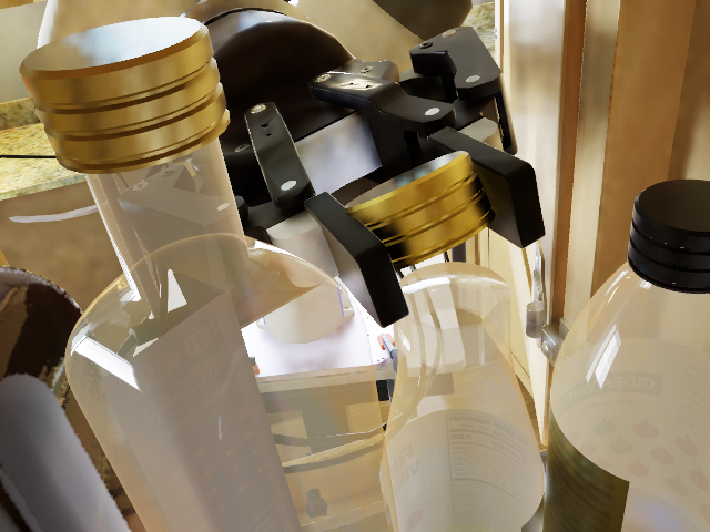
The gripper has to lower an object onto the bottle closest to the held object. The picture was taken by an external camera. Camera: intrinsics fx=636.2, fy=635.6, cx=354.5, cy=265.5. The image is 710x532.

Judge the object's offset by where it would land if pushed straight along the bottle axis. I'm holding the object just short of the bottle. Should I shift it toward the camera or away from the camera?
I should shift it away from the camera.
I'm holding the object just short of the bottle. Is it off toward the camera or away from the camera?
It's off toward the camera.
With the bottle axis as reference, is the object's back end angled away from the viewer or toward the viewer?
away
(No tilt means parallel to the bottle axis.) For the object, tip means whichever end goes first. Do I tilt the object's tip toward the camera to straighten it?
No.
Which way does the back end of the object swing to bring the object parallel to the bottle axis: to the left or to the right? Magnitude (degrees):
20° right
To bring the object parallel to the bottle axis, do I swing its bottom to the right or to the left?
left
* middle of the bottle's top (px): (450, 295)
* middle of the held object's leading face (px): (432, 242)
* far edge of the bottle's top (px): (447, 261)
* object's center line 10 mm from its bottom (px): (415, 207)
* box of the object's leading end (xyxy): [371, 212, 495, 274]
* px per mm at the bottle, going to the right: 3.7
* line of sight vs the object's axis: 79°
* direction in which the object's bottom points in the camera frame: [0.43, 0.88, 0.18]
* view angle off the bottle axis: 52°
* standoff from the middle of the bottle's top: 18.9 mm
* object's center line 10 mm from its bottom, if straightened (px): (429, 208)
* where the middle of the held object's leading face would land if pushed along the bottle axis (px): (436, 301)
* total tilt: 28°
